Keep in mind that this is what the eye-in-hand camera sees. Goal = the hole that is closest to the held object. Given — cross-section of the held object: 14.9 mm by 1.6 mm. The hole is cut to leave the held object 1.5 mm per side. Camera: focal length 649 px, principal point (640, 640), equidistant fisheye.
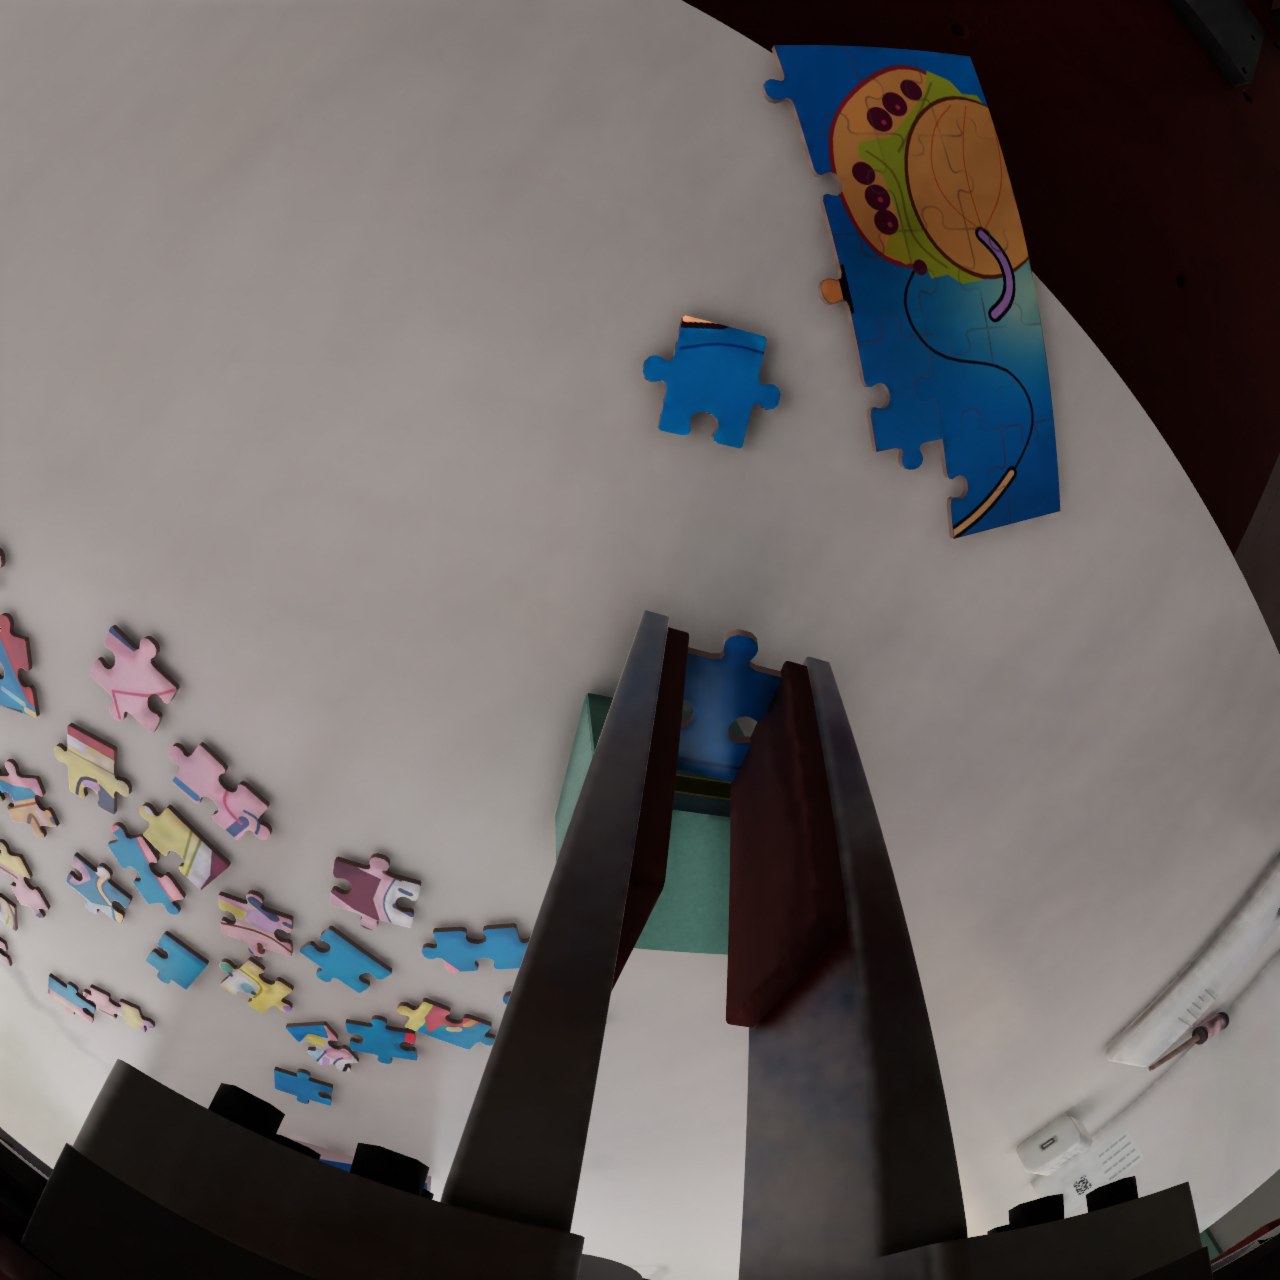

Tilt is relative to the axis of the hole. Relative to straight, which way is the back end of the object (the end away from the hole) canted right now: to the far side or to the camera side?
Camera side

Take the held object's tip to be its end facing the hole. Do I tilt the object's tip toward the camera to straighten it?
Yes.

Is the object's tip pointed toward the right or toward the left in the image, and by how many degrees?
Toward the left, 3°

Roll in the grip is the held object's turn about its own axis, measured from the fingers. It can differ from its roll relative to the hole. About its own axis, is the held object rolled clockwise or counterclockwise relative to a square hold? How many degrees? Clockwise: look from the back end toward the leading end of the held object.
Counterclockwise, 1 degree

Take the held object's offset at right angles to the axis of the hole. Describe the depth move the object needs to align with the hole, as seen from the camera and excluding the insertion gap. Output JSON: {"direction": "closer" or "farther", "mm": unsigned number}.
{"direction": "farther", "mm": 2}

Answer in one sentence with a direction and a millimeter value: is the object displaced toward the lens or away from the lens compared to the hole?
It is displaced 2 mm toward the lens.

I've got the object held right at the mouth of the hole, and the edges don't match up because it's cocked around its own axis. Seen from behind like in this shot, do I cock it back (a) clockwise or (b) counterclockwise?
b
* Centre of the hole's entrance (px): (685, 784)
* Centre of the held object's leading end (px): (690, 769)
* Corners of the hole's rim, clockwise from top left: (628, 767), (734, 784), (742, 800), (631, 783)
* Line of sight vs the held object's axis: 49 degrees
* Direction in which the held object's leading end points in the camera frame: [-0.24, 0.81, 0.53]
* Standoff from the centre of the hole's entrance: 0.004 m
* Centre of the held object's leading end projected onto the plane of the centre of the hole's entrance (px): (683, 789)
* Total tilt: 14 degrees
